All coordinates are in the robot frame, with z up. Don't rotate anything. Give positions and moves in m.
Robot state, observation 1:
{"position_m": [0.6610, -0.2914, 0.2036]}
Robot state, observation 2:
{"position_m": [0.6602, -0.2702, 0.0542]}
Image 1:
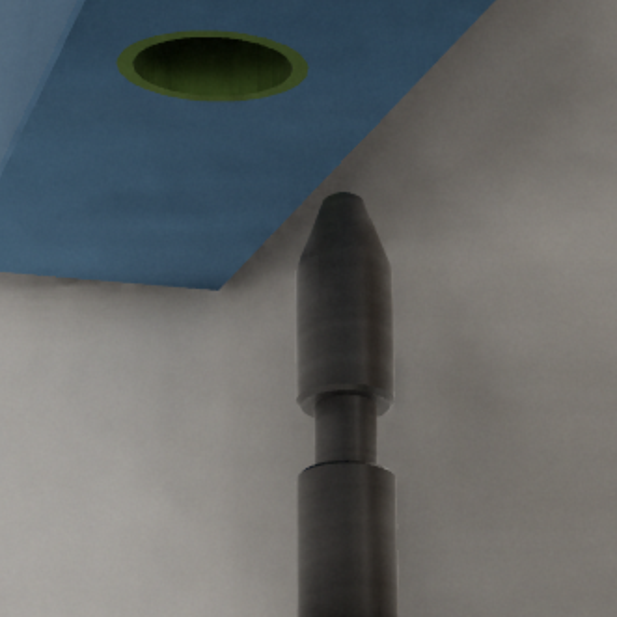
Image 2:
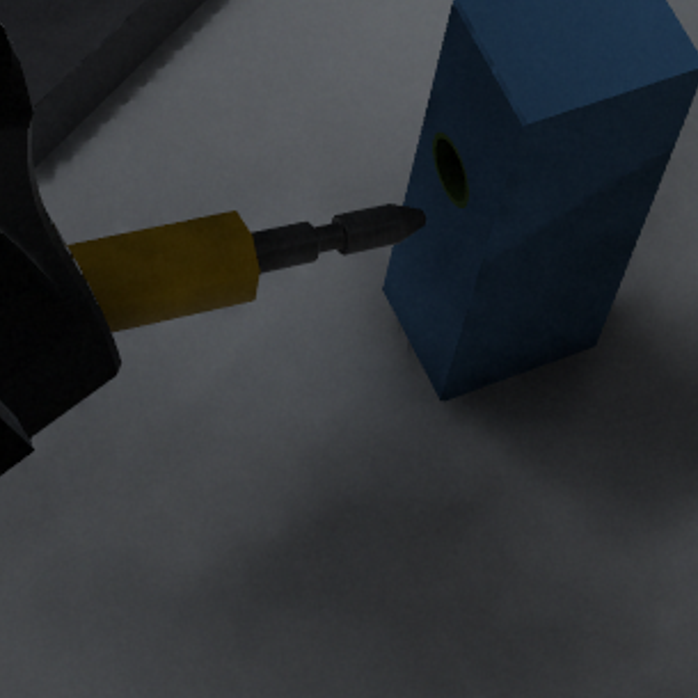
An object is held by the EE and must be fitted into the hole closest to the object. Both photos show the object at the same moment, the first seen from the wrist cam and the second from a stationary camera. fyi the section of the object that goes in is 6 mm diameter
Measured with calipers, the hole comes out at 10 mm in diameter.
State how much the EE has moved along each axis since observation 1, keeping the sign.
[-0.0008, 0.0212, -0.1494]
